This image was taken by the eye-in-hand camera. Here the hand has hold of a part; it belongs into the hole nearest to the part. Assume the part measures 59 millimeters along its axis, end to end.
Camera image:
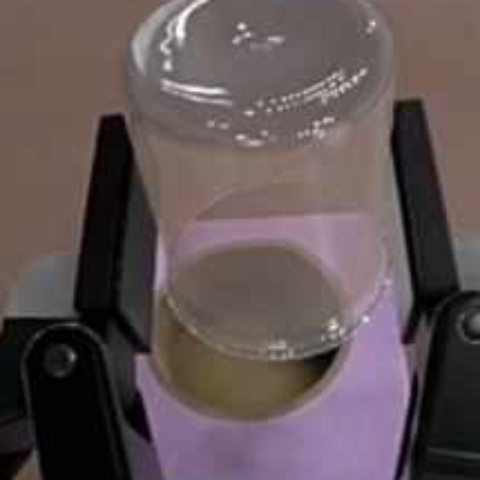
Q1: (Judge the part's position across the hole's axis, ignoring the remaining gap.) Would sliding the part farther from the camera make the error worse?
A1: No
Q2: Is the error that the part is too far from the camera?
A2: No
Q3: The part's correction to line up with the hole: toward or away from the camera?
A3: Away
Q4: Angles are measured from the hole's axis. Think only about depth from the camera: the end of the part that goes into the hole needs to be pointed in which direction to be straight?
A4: Away from the camera
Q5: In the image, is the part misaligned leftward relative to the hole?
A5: No
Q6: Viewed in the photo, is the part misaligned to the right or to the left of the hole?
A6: Right
